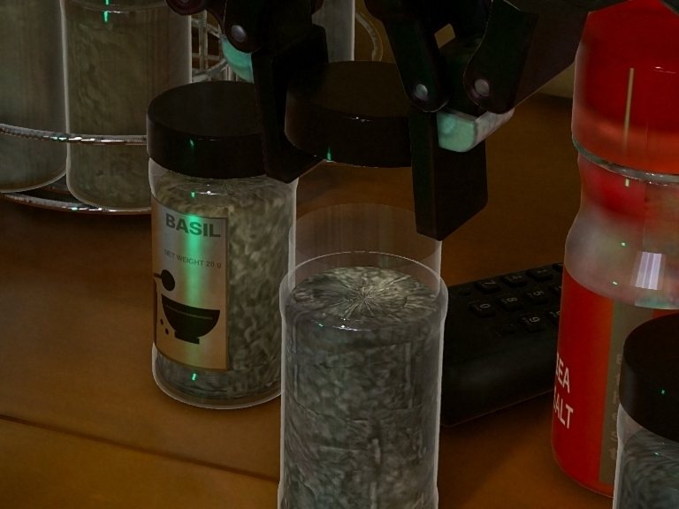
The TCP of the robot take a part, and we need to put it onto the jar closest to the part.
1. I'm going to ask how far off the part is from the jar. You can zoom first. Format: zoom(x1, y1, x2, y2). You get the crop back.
zoom(150, 0, 560, 410)
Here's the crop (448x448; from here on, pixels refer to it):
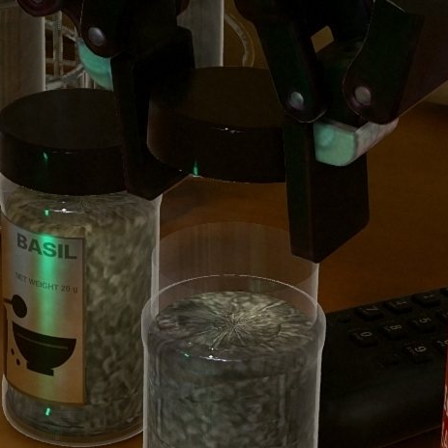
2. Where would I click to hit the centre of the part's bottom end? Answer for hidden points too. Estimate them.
(243, 148)
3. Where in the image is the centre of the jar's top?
(233, 312)
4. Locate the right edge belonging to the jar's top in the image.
(325, 314)
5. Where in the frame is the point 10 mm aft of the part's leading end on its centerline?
(246, 107)
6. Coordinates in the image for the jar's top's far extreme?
(235, 271)
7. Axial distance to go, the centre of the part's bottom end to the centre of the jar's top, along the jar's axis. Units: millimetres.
44.0 mm
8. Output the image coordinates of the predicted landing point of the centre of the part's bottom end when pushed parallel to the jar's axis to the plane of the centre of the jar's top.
(238, 318)
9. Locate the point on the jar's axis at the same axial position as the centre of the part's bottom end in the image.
(238, 143)
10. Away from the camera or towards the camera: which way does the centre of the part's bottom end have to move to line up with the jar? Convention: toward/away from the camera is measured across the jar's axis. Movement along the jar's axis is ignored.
Away
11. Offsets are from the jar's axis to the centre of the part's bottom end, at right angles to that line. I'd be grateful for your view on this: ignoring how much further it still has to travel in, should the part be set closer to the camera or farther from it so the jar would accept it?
farther
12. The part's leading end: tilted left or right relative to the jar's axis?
Left
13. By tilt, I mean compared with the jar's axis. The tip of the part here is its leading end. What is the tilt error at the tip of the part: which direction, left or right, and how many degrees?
Left, 3°
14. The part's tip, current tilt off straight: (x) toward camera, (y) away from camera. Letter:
x
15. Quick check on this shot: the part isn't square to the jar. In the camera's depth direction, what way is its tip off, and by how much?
Toward the camera, 3°
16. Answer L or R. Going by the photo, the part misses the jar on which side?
R
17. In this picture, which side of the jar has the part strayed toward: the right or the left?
It has strayed toward the right.
